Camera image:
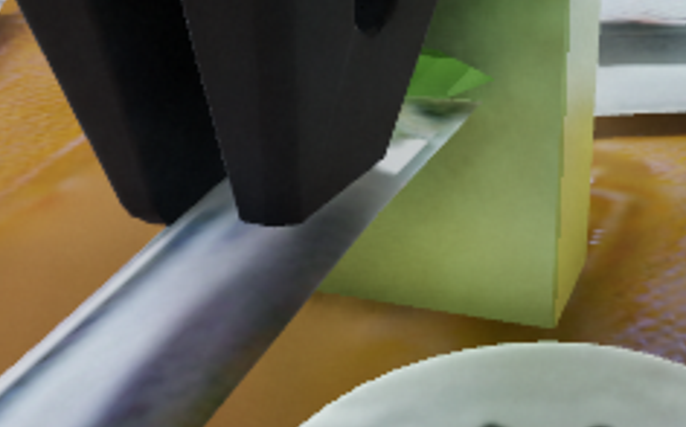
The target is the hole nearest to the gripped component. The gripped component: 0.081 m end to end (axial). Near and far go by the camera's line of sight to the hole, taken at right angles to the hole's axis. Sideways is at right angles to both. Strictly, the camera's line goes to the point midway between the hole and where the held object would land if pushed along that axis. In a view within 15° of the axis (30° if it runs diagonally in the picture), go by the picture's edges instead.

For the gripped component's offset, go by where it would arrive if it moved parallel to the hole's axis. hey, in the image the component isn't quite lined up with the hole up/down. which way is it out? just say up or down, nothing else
down

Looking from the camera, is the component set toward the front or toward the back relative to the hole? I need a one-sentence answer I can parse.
It is set toward the back.
